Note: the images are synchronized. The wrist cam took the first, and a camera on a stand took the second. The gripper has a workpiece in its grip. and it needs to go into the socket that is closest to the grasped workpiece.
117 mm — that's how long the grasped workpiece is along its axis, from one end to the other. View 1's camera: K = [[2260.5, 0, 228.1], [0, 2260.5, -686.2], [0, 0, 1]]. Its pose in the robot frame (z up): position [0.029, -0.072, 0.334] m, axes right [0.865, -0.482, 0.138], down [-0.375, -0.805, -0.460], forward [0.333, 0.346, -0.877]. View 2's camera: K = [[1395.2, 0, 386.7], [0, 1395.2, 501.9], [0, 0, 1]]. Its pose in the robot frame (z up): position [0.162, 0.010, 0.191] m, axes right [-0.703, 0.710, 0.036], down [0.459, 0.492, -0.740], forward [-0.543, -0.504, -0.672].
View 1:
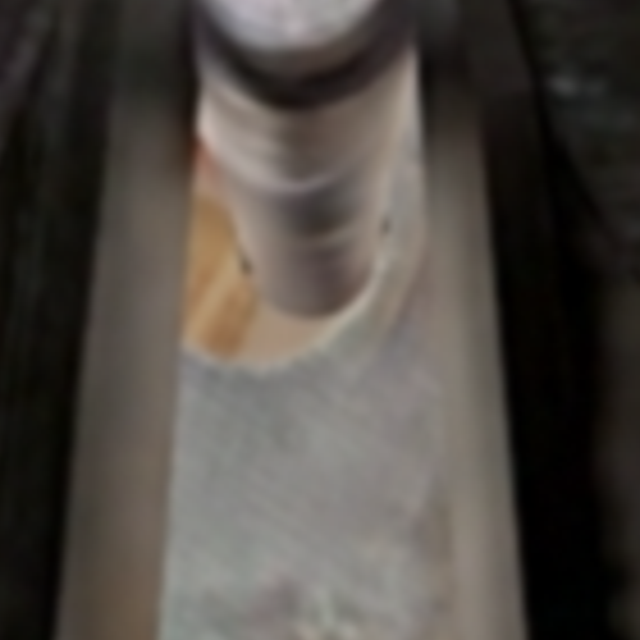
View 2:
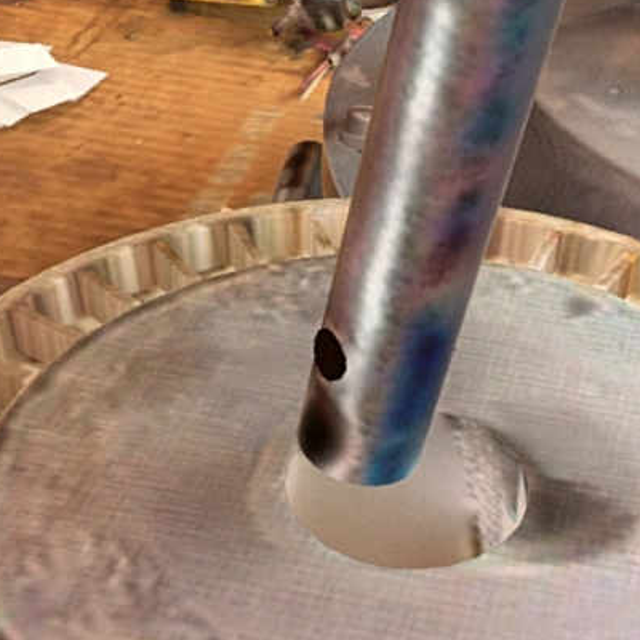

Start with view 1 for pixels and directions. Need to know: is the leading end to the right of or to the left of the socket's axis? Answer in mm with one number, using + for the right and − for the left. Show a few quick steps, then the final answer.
Leading end at [310, 244], socket at [254, 217]
Gap along the axis ≈ 4.2 mm
Pushed straight in, it lands at [303, 248]
Its miss has a component of 48.6 px to the right
Scale that way ≈ 9.61 px/mm
Offset = 48.6 / 9.61 = 5.1 mm
Answer: 5.1
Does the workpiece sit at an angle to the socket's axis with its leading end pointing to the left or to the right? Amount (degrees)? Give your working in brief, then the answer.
Leading end at [310, 244]
50 mm back along its center line: [304, 150]
If it were straight, that would be at [414, 184]
The difference has a component of 107.1 px to the left
At about 12.03 px/mm, that's 107.1 / 12.03 = 8.9 mm
Its back end leans asin(8.9 / 50) = 10° that way, so its leading end points to the right
Answer: 10° right
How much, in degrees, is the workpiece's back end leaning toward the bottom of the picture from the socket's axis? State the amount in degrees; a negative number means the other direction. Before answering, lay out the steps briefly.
Leading end at [310, 244]
50 mm back along its center line: [304, 150]
If it were straight, that would be at [414, 184]
The difference has a component of 32.8 px toward the top of the picture
At about 12.99 px/mm, that's 32.8 / 12.99 = 2.5 mm
Its back end leans asin(2.5 / 50) = 3° that way, so its leading end points toward the bottom of the picture
Answer: -3
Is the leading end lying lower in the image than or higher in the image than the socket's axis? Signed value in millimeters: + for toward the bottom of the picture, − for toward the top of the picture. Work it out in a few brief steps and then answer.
Leading end at [310, 244], socket at [254, 217]
Gap along the axis ≈ 4.2 mm
Pushed straight in, it lands at [303, 248]
Its miss has a component of 30.3 px toward the bottom of the picture
Scale that way ≈ 10.46 px/mm
Offset = 30.3 / 10.46 = 2.9 mm
Answer: 2.9
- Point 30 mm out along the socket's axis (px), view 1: [303, 182]
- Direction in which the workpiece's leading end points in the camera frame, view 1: [0.04, 0.51, 0.86]
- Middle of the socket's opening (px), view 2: [407, 483]
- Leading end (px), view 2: [357, 445]
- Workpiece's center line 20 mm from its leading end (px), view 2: [398, 297]
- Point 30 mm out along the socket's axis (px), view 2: [421, 253]
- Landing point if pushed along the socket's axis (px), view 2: [357, 474]
